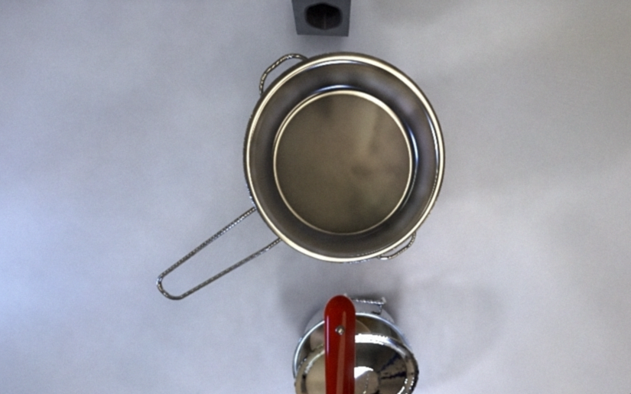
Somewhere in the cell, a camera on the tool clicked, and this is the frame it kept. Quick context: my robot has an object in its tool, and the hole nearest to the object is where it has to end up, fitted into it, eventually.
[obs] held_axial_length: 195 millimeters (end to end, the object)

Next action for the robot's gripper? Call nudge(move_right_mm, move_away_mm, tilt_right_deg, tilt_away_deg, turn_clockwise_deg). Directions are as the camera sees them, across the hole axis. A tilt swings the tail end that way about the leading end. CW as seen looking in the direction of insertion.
nudge(-8.1, -2.8, 0, 0, 0)
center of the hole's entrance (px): (323, 16)
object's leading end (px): (339, 295)
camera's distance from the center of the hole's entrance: 20.7 cm
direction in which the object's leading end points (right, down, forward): [0.00, -1.00, 0.05]
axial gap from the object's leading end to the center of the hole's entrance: 160 mm
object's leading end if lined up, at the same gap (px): (325, 295)
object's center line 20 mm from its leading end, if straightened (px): (340, 331)
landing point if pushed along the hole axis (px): (337, 21)
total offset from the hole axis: 9 mm
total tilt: 0°
